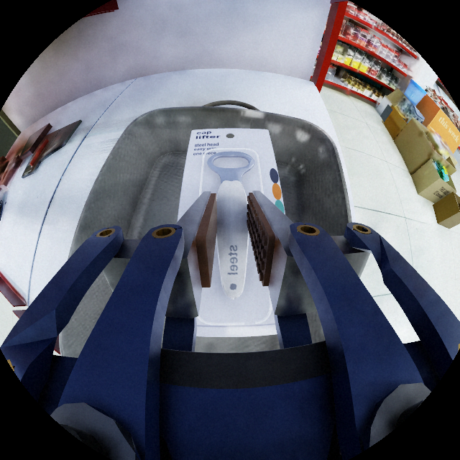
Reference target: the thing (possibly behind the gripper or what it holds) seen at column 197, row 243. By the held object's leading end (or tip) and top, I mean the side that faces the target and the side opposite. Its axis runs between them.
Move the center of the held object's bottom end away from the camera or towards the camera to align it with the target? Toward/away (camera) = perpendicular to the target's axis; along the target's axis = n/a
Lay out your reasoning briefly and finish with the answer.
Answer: Leading end at (231, 205), target at (197, 243)
Gap along the axis ≈ 9.3 mm
Pushed straight in, it lands at (231, 211)
Its miss has a component of 23.3 px away from the camera
Scale that way ≈ 1.38 px/mm
Offset = 23.3 / 1.38 = 16.9 mm
Final answer: Towards
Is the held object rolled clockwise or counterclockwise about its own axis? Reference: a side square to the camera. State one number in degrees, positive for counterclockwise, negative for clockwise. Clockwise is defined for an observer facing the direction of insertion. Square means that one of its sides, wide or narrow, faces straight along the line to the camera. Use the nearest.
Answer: 2
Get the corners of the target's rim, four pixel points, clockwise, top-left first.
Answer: (139, 112), (327, 128), (315, 432), (63, 373)
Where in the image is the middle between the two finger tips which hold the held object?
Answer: (232, 210)
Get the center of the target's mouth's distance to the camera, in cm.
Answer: 11.9 cm
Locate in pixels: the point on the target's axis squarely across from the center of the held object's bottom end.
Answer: (194, 239)
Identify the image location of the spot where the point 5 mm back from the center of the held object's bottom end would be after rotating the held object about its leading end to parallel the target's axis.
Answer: (231, 201)
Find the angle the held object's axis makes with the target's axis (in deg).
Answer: 2
